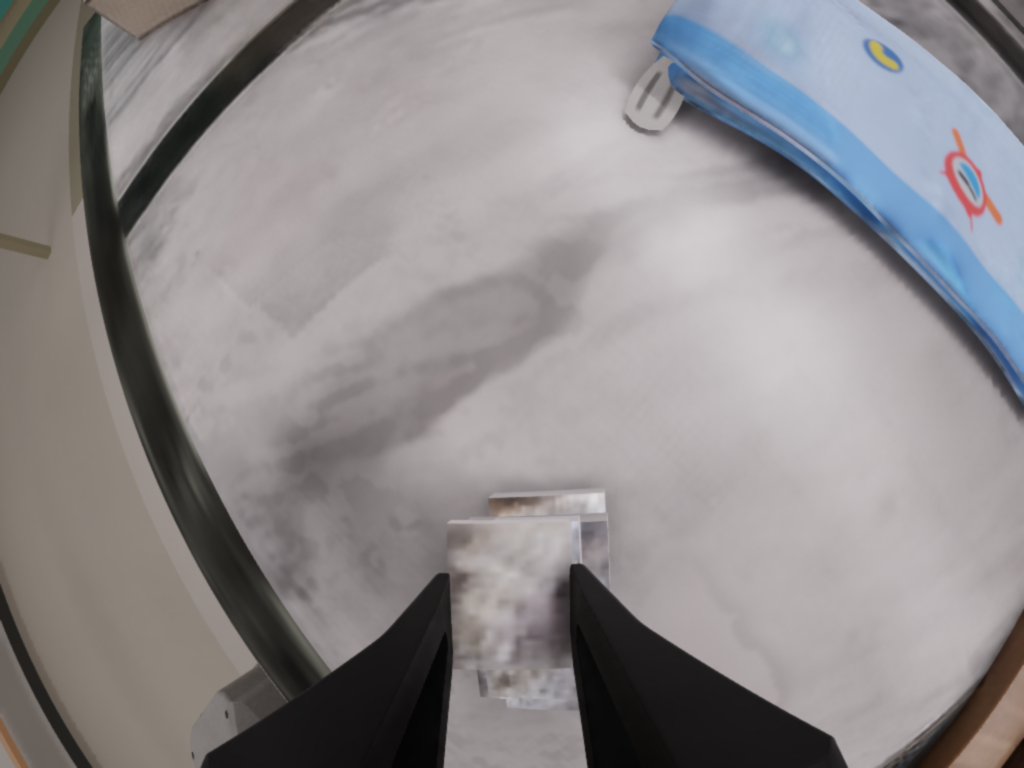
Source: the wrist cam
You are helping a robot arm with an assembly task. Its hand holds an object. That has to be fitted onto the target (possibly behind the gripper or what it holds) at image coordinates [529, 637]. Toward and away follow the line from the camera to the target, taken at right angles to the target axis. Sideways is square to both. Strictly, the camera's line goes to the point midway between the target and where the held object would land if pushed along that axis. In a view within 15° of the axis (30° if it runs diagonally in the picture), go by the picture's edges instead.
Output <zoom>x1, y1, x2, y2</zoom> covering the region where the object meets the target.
<zoom>280, 218, 830, 768</zoom>
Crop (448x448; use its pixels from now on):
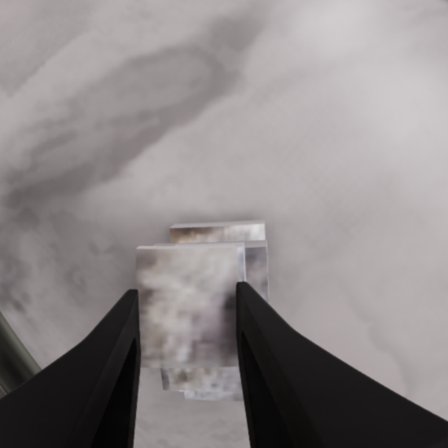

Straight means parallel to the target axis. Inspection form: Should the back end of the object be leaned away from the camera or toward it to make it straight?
The back end should be leaned 13° away from the camera.
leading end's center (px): (187, 304)
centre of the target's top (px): (202, 341)
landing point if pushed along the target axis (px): (202, 277)

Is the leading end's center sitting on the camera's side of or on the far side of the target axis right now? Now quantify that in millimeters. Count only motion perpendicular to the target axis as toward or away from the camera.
26.2 mm to the camera's side

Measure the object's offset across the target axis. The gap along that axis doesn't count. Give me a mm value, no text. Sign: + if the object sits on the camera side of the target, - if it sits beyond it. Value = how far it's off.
26.2

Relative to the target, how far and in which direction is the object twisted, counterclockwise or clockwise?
It's twisted 3° clockwise.

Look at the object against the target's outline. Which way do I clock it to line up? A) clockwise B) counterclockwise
B

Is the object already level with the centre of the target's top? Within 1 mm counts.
no
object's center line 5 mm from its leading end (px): (187, 308)

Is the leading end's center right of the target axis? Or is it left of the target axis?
left

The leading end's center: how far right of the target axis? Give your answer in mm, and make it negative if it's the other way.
-10.6

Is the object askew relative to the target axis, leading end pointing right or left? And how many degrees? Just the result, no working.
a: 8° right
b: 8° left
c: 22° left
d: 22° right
b
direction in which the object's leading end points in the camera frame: [0.00, 0.19, 0.98]
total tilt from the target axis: 15°
